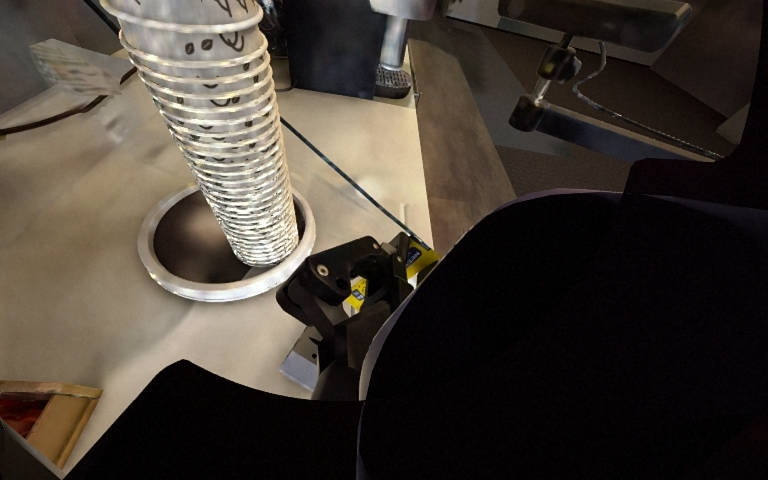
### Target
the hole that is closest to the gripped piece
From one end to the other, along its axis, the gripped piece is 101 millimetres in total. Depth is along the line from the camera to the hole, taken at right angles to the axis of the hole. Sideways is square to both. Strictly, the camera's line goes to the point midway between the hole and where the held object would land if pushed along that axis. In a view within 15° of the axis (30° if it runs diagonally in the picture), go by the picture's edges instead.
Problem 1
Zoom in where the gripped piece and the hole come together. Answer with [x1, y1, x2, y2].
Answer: [290, 190, 500, 400]
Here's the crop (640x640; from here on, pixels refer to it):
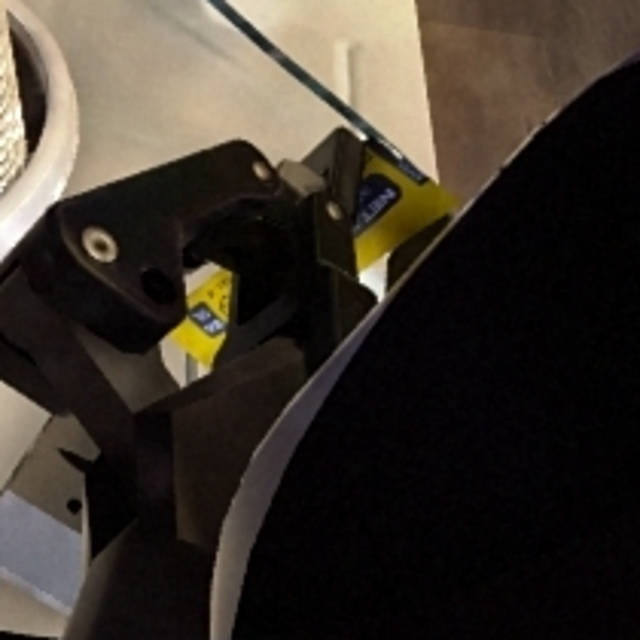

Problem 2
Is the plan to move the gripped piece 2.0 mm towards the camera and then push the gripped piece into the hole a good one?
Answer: Not yet. Swing the gripped piece's tail end 9° left, pivoting on its leading end. Then make that move, and push it straight in.

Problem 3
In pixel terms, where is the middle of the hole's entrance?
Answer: (93, 470)

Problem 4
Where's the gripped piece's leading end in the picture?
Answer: (188, 351)

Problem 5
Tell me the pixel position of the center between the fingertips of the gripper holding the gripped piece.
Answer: (378, 197)

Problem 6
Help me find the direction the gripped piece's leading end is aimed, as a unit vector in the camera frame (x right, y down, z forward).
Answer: [-0.65, 0.59, 0.48]

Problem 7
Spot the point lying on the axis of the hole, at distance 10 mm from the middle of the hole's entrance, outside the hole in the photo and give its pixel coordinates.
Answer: (105, 455)

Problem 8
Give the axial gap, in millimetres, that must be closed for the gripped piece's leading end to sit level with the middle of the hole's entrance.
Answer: 67.8 mm

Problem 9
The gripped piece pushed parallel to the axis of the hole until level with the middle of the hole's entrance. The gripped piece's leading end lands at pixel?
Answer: (95, 466)
